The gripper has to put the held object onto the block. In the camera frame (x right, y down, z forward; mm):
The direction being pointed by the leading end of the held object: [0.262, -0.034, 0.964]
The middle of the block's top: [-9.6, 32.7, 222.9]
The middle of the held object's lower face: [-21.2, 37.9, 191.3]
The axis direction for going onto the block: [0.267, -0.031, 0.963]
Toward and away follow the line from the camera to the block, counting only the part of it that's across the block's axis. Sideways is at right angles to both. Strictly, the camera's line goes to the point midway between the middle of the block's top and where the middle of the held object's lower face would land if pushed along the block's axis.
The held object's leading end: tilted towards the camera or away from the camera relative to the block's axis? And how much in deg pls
0°

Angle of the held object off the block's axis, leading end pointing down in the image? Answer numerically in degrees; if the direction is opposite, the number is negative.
0

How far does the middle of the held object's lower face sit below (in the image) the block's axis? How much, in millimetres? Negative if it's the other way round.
+2

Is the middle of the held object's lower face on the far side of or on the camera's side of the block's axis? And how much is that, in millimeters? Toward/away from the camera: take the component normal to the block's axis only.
far side, 4 mm
